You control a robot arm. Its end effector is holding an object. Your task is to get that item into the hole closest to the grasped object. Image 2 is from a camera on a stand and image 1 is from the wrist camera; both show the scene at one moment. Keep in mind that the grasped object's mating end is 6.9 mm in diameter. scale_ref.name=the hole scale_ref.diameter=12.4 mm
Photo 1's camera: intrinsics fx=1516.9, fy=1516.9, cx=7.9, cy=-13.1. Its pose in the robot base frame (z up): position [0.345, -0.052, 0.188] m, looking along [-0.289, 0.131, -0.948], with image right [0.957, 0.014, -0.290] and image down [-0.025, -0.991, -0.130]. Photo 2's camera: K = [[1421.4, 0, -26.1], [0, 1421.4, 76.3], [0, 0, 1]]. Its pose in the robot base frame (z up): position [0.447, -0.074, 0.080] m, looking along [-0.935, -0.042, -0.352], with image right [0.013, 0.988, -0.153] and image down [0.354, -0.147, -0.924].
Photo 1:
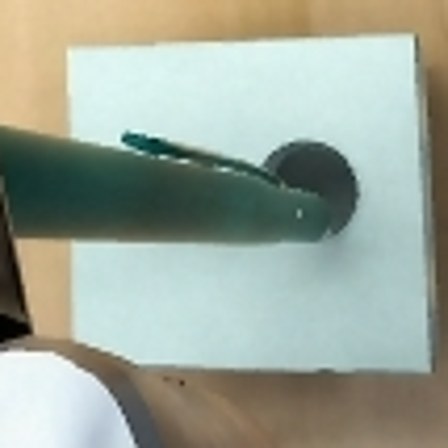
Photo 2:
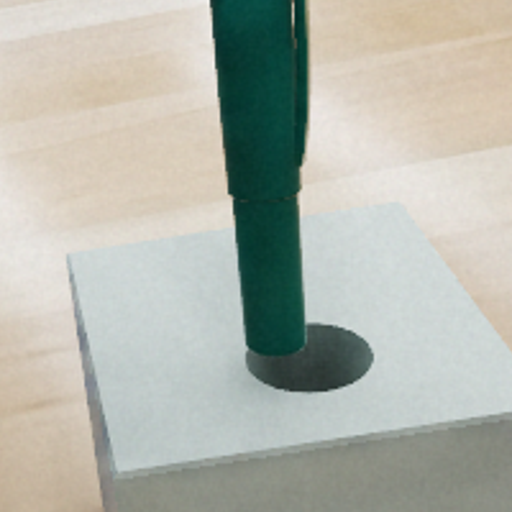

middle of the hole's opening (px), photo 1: (306, 191)
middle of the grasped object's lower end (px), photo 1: (307, 217)
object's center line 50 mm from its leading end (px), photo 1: (159, 198)
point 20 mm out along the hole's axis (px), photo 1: (287, 190)
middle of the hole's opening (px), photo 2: (308, 356)
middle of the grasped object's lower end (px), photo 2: (276, 347)
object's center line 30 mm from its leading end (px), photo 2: (255, 48)
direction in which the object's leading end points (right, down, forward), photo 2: [0.11, 0.97, 0.20]
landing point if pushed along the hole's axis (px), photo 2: (277, 362)
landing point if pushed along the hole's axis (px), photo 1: (308, 217)
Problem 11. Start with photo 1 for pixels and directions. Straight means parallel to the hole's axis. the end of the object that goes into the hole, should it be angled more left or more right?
left
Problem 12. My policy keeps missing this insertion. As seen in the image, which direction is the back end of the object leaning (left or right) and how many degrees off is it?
Left, 9 degrees
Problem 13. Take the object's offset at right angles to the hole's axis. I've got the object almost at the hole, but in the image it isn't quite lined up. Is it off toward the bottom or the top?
bottom
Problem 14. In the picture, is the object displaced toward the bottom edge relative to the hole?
Yes
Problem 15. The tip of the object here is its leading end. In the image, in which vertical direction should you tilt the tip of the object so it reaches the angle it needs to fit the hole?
Up
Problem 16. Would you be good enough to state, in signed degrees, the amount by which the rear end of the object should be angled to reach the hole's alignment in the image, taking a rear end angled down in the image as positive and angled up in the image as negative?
+3°
